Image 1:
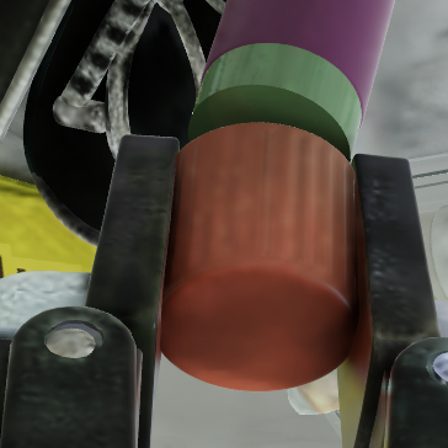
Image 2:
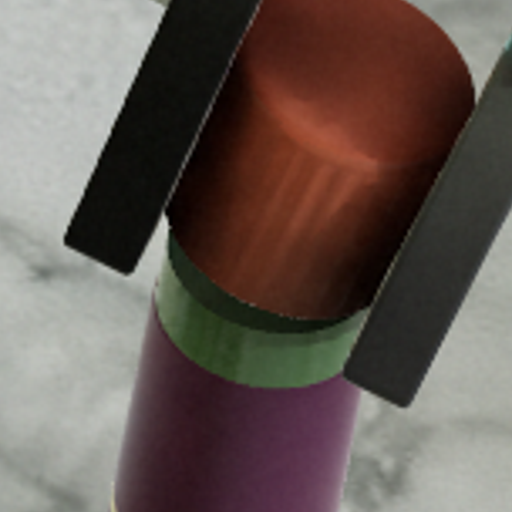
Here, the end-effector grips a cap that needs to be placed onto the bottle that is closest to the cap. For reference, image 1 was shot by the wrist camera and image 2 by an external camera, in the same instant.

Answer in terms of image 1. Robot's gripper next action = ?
Tilt the cap's back end 10° left and 3° to the far side, pivoting on its leading end. Shift the cap 0.07 cm left and 0.16 cm to the near side. Then guide it straight on.
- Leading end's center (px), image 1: [260, 192]
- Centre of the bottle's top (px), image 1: [268, 147]
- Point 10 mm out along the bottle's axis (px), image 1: [250, 206]
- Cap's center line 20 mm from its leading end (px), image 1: [254, 322]
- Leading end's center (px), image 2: [283, 221]
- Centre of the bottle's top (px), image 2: [274, 252]
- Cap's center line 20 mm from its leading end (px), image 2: [350, 80]
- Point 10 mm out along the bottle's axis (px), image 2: [289, 178]
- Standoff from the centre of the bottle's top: 0.61 cm
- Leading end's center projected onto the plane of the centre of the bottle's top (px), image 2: [274, 265]
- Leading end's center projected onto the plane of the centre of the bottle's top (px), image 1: [271, 156]
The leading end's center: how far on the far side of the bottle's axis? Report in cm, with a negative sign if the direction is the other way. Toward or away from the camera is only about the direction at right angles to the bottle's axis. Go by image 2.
-0.17
